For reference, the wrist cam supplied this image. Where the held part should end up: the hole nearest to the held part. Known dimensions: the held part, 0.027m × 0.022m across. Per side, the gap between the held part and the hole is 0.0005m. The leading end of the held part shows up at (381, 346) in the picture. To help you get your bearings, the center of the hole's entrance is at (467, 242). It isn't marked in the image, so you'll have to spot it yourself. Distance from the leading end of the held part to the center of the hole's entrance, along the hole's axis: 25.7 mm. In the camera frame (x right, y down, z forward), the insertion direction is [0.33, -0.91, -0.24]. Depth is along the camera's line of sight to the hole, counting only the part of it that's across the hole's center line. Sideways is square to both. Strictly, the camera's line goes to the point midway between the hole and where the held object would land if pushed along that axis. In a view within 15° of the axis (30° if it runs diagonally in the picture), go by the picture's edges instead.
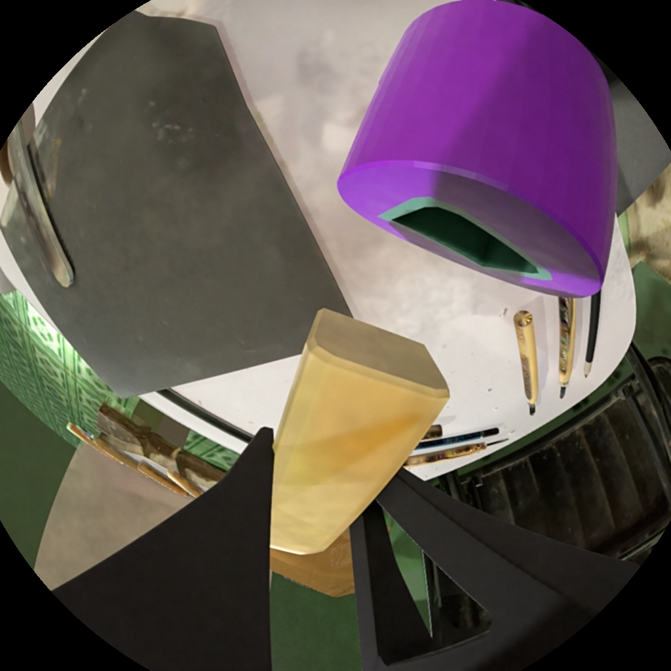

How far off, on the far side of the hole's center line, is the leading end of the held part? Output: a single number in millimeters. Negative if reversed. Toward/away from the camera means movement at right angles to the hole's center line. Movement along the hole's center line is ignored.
-7.1

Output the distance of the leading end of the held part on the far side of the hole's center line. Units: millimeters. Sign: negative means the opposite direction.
-7.1

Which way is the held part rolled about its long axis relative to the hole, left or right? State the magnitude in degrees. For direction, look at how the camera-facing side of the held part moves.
7° left

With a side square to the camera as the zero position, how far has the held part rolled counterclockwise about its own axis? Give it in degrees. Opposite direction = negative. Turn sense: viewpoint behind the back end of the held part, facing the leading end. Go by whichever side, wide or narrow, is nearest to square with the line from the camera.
-16

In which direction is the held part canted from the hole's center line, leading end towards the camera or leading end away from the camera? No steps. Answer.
towards

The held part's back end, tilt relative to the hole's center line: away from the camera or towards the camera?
away

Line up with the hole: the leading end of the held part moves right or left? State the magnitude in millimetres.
8.3 mm right

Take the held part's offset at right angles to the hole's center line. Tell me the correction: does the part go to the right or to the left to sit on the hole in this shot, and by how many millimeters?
To the right, 8.3 millimeters

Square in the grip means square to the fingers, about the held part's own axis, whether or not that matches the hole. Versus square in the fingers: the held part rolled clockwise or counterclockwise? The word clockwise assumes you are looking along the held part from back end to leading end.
counterclockwise
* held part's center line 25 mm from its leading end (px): (336, 438)
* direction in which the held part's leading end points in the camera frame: [0.33, -0.87, -0.37]
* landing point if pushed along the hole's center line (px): (430, 218)
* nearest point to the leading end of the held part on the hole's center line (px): (422, 356)
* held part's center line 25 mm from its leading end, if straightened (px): (336, 447)
